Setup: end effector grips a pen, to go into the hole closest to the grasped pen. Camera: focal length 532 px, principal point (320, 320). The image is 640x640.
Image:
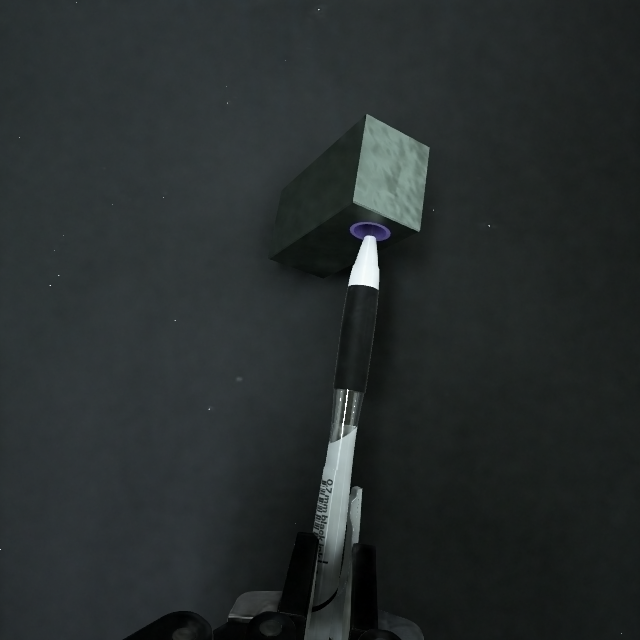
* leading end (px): (370, 237)
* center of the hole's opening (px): (370, 231)
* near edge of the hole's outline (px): (371, 224)
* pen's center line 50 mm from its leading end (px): (350, 381)
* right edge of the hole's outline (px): (386, 234)
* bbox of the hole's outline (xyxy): [353, 224, 386, 239]
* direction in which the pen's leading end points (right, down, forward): [0.15, -0.97, 0.19]
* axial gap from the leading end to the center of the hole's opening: 3 mm
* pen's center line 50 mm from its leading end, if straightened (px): (349, 379)
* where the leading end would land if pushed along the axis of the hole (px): (371, 229)
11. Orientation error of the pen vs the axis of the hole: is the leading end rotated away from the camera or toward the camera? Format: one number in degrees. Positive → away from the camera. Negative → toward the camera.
-5
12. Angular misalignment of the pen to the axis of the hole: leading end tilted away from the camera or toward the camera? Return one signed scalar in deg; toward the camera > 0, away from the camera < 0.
+5
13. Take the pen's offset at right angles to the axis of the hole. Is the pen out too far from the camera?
No
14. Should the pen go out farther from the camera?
Yes
